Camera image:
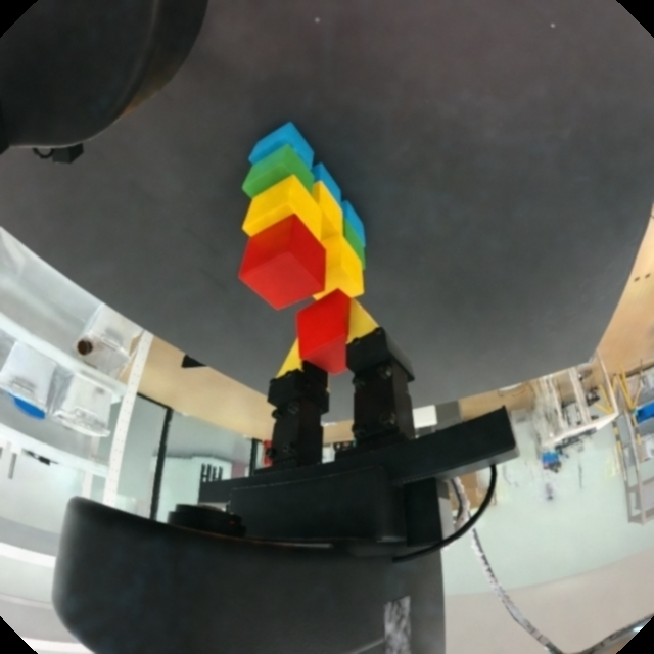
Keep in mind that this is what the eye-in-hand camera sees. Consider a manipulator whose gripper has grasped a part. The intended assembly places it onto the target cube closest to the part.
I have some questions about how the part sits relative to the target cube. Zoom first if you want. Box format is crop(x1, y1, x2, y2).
crop(260, 230, 430, 400)
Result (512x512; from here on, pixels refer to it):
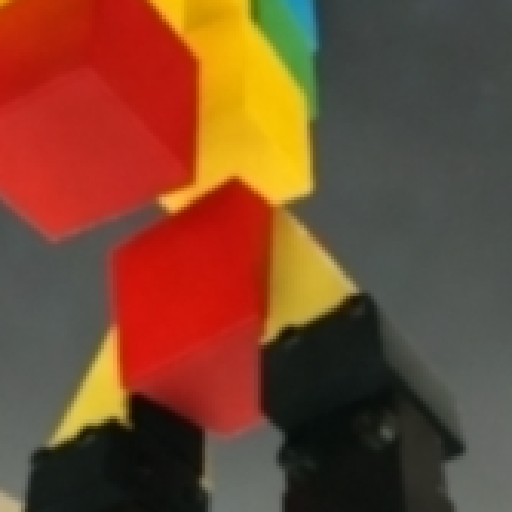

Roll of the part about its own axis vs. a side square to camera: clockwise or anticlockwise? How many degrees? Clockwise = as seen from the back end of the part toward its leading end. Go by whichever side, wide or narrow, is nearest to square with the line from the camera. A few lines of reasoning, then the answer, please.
Across its leading end, its midline runs from (160, 281) to (285, 210)
Square to the camera, that would run from (141, 259) to (298, 235)
So it's rolled about 33° anticlockwise
Answer: anticlockwise, 33°

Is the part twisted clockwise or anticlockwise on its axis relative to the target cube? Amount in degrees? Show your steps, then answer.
Across its leading end, its midline runs from (160, 281) to (285, 210)
Matched to the target cube, that would run from (153, 277) to (290, 216)
So it's rolled about 8° anticlockwise
Answer: anticlockwise, 8°

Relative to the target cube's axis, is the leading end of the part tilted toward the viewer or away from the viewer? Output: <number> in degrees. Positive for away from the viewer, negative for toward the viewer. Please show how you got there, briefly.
If it were straight, the part would be seen about 54° from end-on
It's seen about 53° from end-on
Its back end leans 54 - 53 = 1° toward the viewer, so its leading end points away from the viewer
Answer: 1

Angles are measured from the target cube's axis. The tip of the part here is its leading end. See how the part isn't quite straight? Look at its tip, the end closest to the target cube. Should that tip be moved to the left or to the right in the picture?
Right

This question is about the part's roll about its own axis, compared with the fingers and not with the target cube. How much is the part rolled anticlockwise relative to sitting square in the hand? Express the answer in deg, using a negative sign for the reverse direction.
0

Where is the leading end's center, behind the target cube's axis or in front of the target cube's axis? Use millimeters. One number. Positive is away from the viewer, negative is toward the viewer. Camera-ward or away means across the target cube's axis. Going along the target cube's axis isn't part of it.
-4.3

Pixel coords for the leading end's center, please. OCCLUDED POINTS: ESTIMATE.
(220, 247)

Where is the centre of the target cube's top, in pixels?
(216, 176)

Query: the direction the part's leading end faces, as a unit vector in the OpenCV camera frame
[-0.10, -0.82, 0.57]

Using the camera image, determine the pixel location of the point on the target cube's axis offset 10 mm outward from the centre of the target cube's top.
(216, 214)

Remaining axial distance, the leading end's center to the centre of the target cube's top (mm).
21.3 mm

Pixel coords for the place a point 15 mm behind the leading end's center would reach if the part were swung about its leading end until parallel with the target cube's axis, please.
(219, 315)

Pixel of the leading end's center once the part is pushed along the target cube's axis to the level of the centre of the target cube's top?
(220, 162)
